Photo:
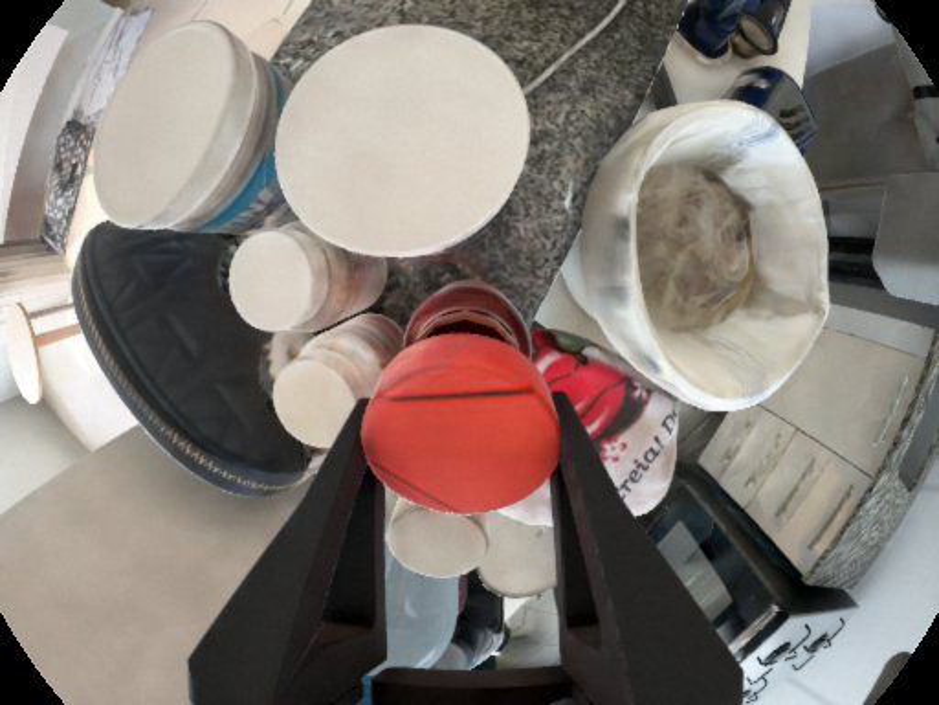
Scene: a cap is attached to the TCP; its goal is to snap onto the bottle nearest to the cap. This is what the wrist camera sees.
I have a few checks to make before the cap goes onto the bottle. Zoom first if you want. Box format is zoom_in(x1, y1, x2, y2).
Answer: zoom_in(300, 230, 610, 540)
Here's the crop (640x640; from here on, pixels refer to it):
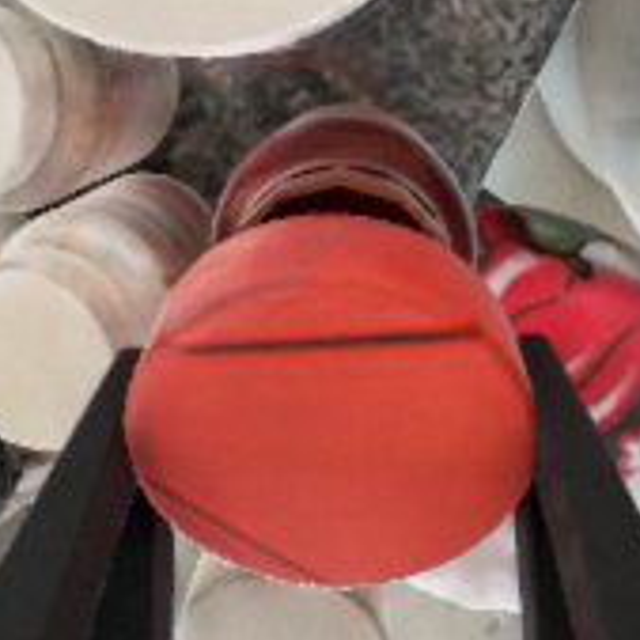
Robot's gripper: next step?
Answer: Tilt the cap's rear end 14° nearer to the camera, pivoting on its leading end. Then slide it straight on.
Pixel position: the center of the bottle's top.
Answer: (337, 299)
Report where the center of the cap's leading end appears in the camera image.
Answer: (333, 378)
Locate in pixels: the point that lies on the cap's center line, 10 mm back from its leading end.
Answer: (331, 430)
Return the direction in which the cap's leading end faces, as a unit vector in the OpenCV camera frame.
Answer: [0.02, -0.47, 0.88]
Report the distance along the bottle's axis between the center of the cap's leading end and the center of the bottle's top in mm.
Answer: 32 mm
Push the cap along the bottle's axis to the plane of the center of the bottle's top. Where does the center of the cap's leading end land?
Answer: (340, 302)
